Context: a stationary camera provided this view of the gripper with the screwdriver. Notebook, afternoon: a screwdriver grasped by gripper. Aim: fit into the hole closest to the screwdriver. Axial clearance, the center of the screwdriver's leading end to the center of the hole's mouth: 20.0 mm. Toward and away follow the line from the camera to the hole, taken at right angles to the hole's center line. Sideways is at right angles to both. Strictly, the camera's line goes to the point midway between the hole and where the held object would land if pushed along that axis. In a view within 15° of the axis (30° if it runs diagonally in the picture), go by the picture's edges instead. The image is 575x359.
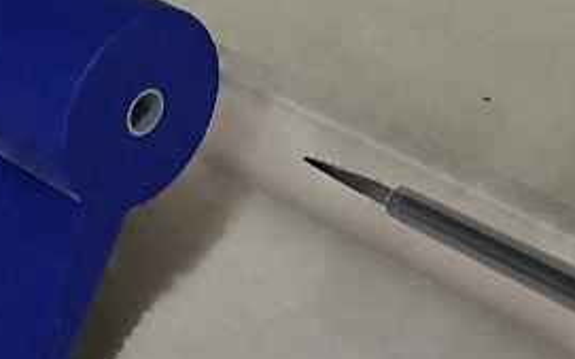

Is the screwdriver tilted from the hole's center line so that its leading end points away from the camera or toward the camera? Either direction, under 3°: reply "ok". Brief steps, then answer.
If it were straight, the screwdriver would be seen about 57° from end-on
It's seen about 52° from end-on
Its rear end leans 57 - 52 = 5° toward the camera, so its leading end points away from the camera
Answer: Away

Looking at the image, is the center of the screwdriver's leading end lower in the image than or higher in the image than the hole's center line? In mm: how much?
Higher, 4.4 mm

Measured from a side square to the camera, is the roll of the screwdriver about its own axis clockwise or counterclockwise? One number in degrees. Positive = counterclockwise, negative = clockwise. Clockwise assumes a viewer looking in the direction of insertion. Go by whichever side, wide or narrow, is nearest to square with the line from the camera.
11

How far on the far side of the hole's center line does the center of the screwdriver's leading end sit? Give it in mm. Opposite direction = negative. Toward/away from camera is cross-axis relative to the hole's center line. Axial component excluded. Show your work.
Leading end at [310, 159], hole at [145, 112]
Gap along the axis ≈ 20.0 mm
Pushed straight in, it lands at [198, 101]
Its miss has a component of 42.6 px away from the camera
Scale that way ≈ 4.72 px/mm
Offset = 42.6 / 4.72 = 9.0 mm
Answer: 9.0
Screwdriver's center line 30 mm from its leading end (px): [497, 251]
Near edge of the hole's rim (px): [133, 106]
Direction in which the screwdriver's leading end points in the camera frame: [-0.70, -0.24, 0.68]
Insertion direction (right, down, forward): [-0.73, -0.28, 0.62]
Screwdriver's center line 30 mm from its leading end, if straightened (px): [504, 258]
